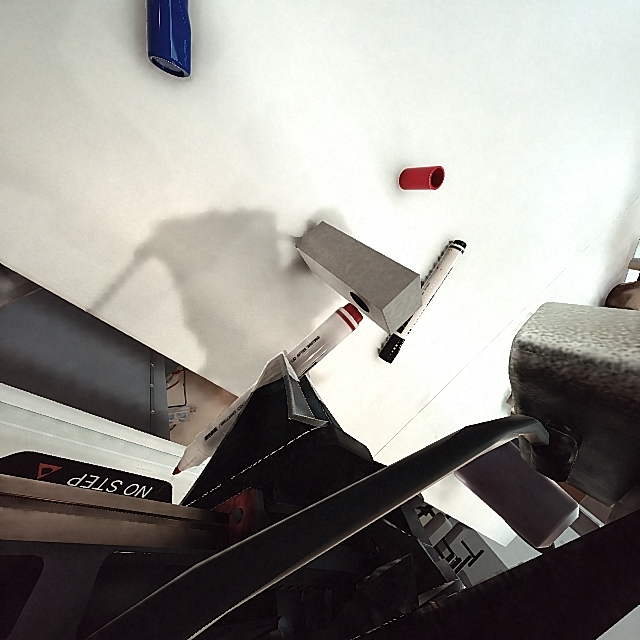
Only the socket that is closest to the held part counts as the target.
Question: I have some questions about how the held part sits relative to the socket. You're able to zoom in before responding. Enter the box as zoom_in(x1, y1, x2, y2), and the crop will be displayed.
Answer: zoom_in(280, 250, 400, 370)
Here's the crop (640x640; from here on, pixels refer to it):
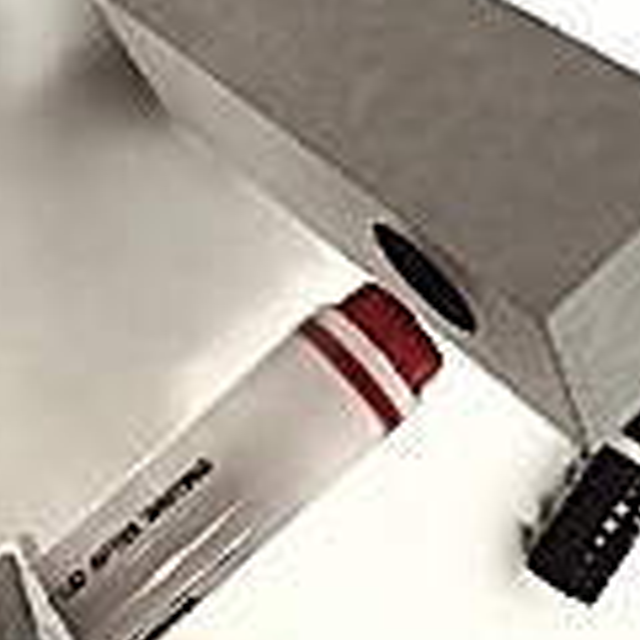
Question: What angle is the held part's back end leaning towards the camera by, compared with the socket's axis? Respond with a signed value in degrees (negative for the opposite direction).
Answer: -1
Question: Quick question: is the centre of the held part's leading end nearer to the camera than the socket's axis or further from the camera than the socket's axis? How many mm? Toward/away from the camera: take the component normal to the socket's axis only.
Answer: Hard to tell from this view: somewhere between 6.0 mm nearer and 6.0 mm further. I'd look again from closer, or from another side.
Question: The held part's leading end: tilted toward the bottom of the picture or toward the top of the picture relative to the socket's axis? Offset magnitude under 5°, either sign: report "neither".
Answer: neither
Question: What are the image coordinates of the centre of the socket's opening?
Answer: (423, 278)
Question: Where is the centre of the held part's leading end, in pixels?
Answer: (409, 323)
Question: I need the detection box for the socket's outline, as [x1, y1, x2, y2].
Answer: [372, 223, 477, 333]
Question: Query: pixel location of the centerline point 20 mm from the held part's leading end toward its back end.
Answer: (270, 447)
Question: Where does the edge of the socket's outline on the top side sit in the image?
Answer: (372, 225)
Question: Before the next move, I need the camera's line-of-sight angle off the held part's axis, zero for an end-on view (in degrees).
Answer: 80
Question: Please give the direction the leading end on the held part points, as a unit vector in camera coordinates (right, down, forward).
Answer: [0.75, -0.66, 0.04]
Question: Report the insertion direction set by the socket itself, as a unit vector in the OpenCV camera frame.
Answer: [0.73, -0.68, 0.05]
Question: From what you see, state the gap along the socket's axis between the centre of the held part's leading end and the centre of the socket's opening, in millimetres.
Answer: 5.0
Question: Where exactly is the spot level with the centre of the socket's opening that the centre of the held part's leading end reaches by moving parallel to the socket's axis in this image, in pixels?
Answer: (443, 291)
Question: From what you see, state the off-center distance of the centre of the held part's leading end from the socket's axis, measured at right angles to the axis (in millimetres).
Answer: 3.4
